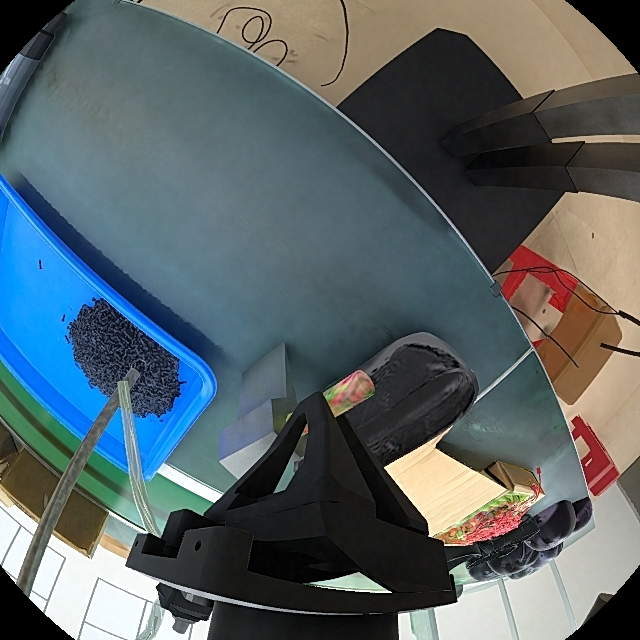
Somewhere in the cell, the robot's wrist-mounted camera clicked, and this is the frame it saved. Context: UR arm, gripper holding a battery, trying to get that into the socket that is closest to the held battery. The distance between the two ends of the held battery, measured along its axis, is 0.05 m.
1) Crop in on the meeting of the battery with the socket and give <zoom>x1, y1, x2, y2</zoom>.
<zoom>250, 370, 370, 490</zoom>
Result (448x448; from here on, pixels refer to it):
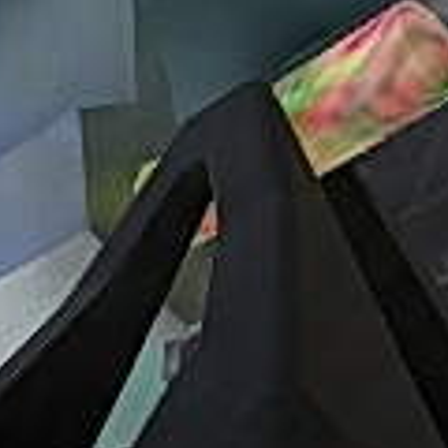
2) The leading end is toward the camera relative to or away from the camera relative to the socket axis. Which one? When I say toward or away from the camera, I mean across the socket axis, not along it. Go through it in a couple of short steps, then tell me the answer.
Leading end at (164, 209), socket at (171, 206)
Gap along the axis ≈ 1.6 mm
Pushed straight in, it lands at (156, 213)
Its miss has a component of 15.8 px toward the camera
Scale that way ≈ 3.64 px/mm
Offset = 15.8 / 3.64 = 4.3 mm
Answer: toward
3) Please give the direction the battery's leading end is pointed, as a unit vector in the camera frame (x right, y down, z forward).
[-0.73, 0.59, 0.35]
